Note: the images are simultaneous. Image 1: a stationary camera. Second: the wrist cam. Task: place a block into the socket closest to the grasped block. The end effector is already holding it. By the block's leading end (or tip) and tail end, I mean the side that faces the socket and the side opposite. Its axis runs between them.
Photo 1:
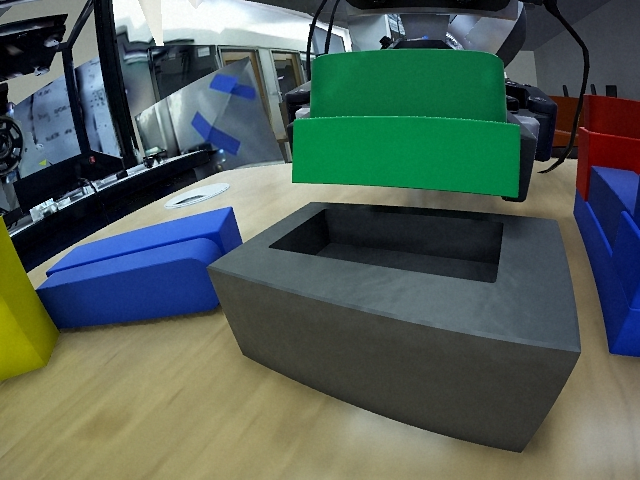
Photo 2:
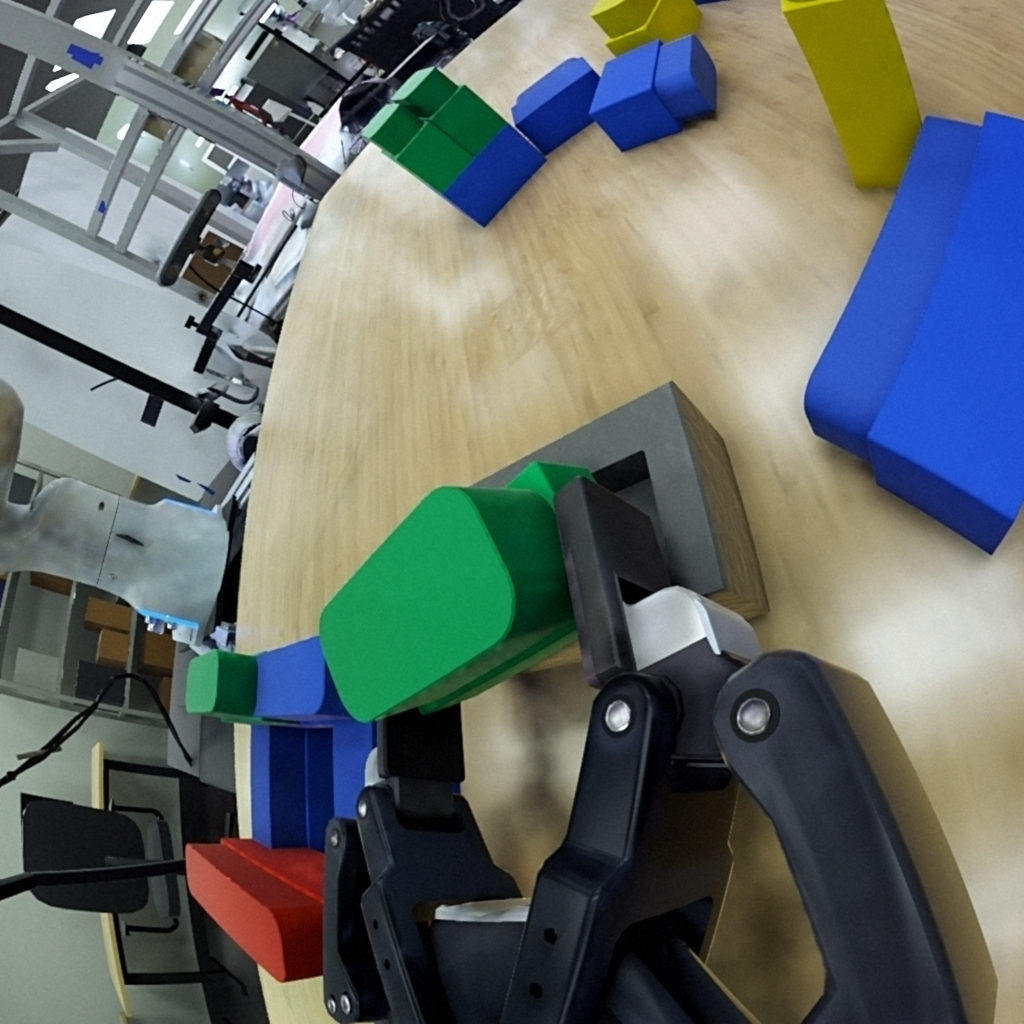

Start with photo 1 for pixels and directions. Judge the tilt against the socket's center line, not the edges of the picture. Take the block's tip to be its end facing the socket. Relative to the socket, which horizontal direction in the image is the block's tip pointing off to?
Left
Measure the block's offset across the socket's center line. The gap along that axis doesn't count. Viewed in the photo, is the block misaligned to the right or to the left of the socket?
Right
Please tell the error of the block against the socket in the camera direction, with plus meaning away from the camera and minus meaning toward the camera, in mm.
+12 mm
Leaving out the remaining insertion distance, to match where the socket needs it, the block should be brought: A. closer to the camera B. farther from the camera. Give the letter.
A
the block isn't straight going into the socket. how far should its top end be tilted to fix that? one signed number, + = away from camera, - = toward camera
-15.8°
